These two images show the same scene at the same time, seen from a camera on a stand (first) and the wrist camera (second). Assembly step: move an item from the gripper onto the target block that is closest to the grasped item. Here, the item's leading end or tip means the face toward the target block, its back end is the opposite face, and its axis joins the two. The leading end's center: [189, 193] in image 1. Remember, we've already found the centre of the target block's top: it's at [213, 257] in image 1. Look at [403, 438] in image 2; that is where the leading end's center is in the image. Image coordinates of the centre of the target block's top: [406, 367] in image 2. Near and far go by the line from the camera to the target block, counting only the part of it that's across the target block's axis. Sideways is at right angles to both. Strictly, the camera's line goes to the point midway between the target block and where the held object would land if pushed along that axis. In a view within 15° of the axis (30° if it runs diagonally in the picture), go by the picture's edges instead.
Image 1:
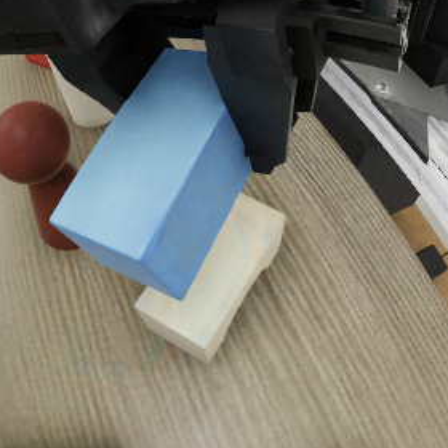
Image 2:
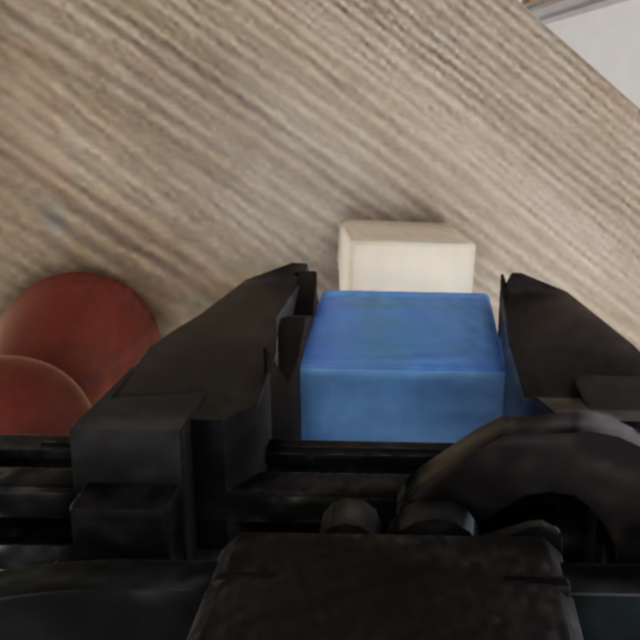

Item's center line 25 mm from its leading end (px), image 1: [156, 140]
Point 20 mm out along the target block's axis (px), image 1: [212, 231]
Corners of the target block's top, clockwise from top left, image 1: [220, 181], [288, 214], [204, 350], [131, 305]
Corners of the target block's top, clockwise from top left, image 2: [349, 238], [478, 242], [459, 486], [335, 492]
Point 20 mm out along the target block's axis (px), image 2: [423, 402]
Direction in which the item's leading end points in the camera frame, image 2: [-0.01, -0.26, 0.97]
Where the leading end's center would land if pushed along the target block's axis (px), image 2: [376, 367]
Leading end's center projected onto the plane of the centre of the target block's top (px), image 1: [197, 248]
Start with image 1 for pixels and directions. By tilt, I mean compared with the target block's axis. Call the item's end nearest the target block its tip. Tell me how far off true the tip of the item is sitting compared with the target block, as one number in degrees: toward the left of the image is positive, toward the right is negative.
-14°
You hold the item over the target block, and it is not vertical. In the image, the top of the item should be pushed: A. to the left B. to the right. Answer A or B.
B
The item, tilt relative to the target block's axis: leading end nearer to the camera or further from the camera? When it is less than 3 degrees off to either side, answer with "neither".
neither
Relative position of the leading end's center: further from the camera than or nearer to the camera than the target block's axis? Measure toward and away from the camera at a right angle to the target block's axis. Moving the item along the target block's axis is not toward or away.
Further
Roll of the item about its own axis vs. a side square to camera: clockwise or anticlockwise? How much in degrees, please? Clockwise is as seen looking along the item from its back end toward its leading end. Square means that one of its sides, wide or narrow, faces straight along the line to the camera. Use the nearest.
Anticlockwise, 35 degrees
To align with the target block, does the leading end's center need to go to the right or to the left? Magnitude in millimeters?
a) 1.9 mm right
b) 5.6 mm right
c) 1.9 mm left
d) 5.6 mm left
b
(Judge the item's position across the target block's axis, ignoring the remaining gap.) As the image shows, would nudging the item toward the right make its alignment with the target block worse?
No
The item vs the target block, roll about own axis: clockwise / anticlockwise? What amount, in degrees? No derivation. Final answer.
Anticlockwise, 3 degrees
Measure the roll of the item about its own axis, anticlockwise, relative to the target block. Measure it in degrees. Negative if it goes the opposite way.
3
